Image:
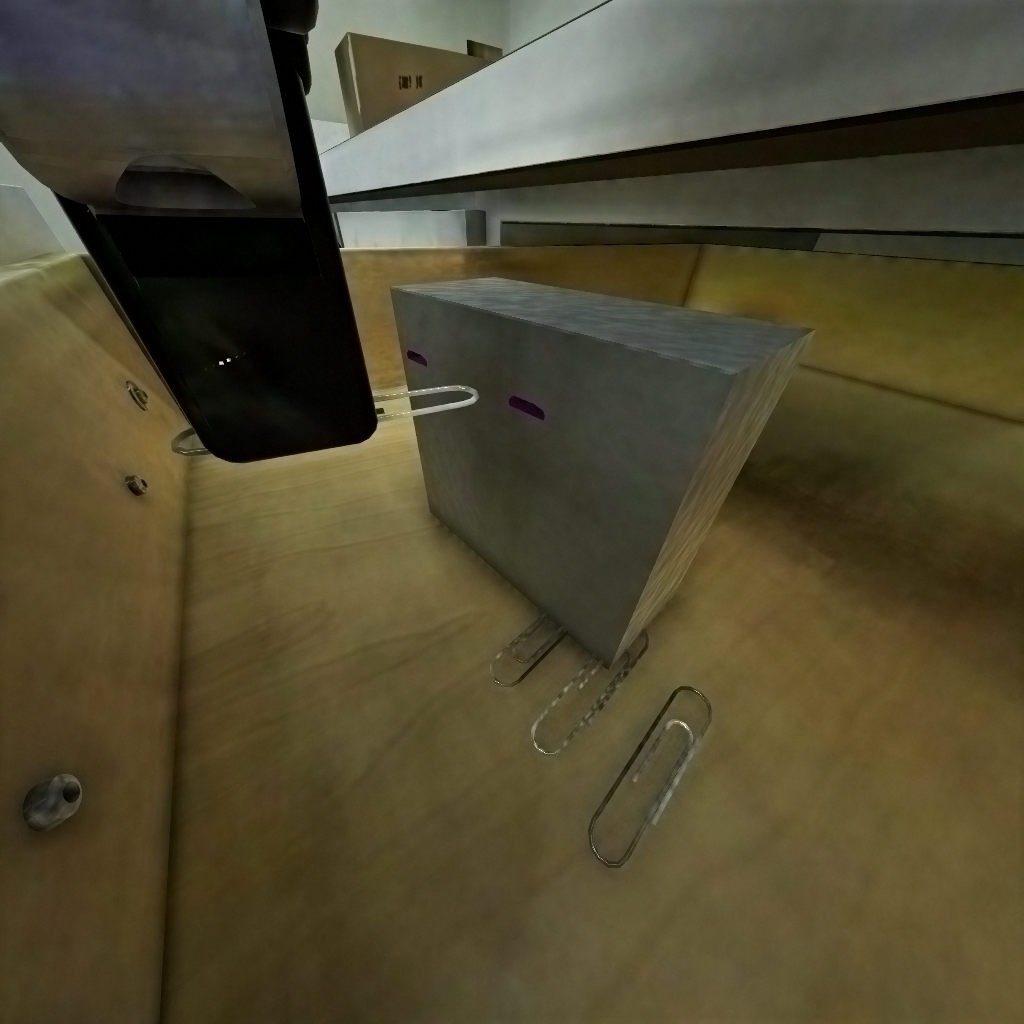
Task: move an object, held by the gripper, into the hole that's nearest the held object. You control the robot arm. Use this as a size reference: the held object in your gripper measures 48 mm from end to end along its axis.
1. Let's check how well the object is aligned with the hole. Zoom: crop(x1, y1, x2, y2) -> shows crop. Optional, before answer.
crop(300, 210, 580, 490)
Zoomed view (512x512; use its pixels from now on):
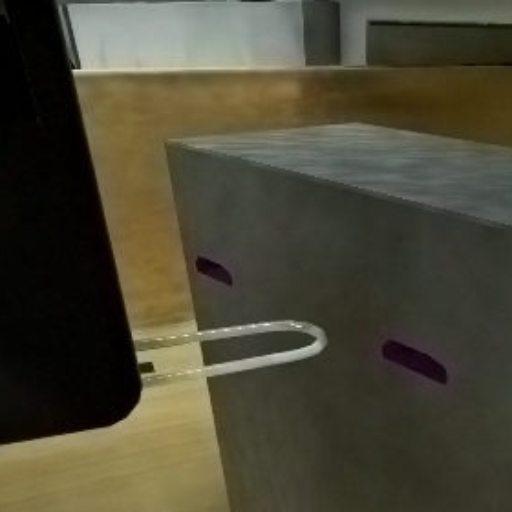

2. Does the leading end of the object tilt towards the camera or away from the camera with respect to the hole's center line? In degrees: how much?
15 deg towards

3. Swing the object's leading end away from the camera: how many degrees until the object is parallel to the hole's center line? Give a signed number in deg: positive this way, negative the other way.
15

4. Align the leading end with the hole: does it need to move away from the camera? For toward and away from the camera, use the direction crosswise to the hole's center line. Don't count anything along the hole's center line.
yes

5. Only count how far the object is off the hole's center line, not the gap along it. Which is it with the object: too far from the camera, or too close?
Too close to the camera, 4.3 mm.

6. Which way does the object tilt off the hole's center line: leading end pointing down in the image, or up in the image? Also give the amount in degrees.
8 deg down

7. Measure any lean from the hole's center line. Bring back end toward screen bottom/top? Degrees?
Toward screen bottom, 8°
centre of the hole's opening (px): (413, 359)
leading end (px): (324, 333)
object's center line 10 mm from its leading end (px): (230, 348)
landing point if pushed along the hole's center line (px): (421, 303)
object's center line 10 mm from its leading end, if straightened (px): (243, 358)
